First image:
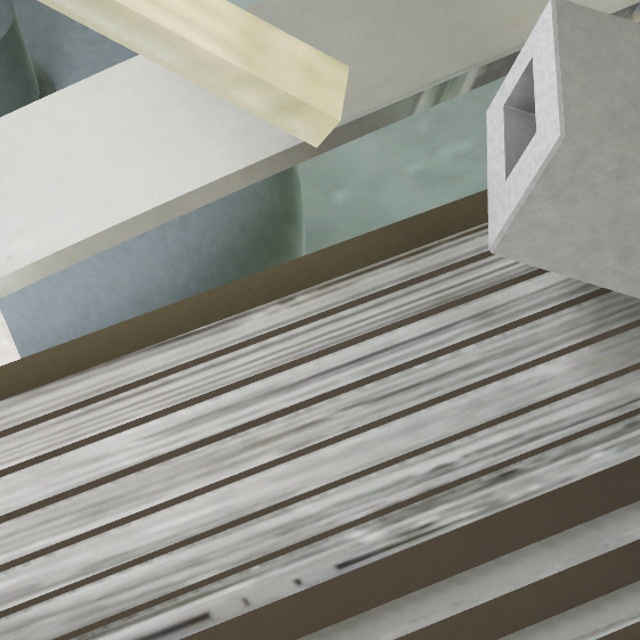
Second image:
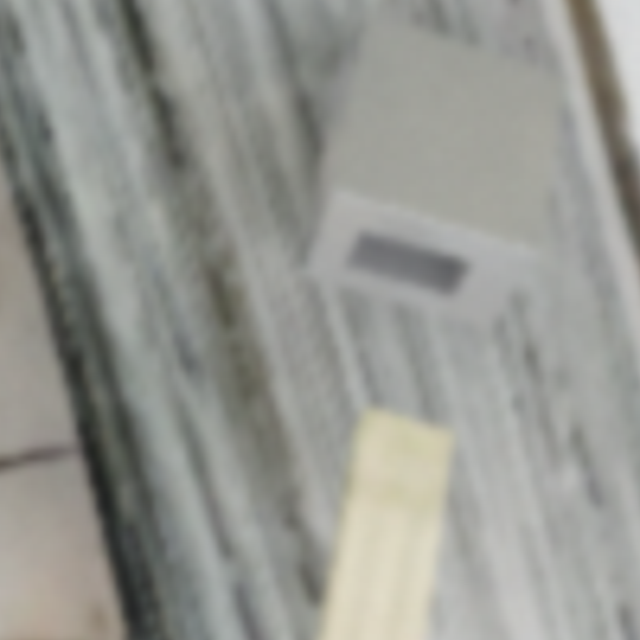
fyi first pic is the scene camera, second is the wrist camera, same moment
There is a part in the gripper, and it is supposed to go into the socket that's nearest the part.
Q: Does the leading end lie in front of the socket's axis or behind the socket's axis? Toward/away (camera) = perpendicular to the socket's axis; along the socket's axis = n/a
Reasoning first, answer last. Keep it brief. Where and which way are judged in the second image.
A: The second image: leading end at (403, 430), socket at (407, 263)
The first image: leading end at (334, 107), socket at (519, 118)
Let g be the gap along the axis, d the offset away from the second image's camera, and s the offset to the right in the second image
s ≈ 3.7 mm
In the second image it looks 24.8 mm out along the axis: 0.82 g + 0.58 d - 0.01 s = 24.8
In the first image it looks 6.4 mm across the axis (down is positive): 0.92 d + 0.4 s = 6.4
Solving: g = 26.5 mm, d = 5.3 mm
Answer: behind
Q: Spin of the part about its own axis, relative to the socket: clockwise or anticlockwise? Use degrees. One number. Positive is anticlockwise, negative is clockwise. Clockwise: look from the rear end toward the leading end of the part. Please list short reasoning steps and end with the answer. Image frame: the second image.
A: Across its leading end, its midline runs from (358, 417) to (448, 442)
Matched to the socket, that would run from (359, 416) to (447, 443)
So it's rolled about 2° anticlockwise
Answer: 2
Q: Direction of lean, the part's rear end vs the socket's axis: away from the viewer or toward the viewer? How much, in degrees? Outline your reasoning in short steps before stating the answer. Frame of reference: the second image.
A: If it were straight, the part would be seen about 61° from end-on
It's seen about 49° from end-on
Its rear end leans 61 - 49 = 12° toward the viewer, so its leading end points away from the viewer
Answer: toward, 12 deg
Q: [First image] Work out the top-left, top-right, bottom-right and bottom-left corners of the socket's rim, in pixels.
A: (532, 55), (536, 131), (505, 182), (503, 105)
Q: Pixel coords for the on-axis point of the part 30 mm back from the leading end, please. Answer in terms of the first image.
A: (156, 10)
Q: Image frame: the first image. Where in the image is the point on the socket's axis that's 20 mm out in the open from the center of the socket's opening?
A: (390, 78)
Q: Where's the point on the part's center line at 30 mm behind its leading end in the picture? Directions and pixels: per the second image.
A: (378, 584)
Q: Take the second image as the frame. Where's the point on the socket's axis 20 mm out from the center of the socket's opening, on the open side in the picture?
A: (389, 372)
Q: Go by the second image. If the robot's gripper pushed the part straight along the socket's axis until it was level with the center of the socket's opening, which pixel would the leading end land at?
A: (427, 287)
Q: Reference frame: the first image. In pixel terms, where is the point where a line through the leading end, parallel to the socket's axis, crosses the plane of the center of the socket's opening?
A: (506, 160)
